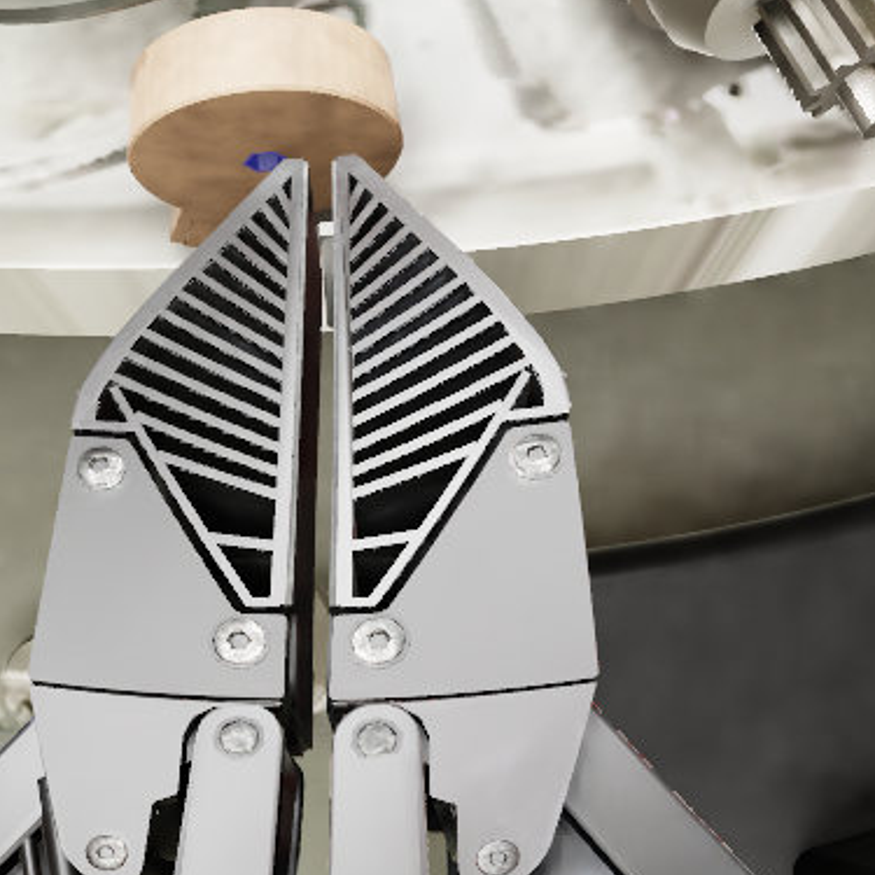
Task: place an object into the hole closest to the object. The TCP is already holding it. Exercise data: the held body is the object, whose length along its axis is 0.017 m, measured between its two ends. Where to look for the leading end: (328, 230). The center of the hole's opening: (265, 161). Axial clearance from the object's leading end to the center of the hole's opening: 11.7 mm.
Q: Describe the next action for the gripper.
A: Swing the object's rear end 11 degrees away from the viewer, pivoting on its leading end. Move the object 8.8 mm to the left and 2.6 mm toward the viewer. Then push it straight in.

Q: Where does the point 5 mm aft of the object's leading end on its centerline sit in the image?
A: (331, 256)

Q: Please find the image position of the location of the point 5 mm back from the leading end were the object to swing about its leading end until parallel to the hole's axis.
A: (331, 259)

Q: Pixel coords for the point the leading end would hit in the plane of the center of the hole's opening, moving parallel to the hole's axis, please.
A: (322, 164)
